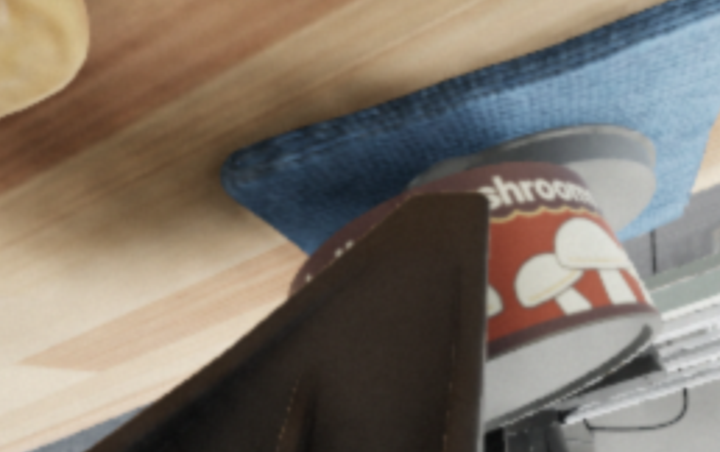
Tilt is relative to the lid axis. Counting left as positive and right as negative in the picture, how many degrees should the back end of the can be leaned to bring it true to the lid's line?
6.8°
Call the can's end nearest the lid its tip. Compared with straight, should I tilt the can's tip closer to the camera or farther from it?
Closer to the camera.
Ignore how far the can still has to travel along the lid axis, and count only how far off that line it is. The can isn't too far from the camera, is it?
No, it isn't.
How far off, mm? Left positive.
21.3 mm
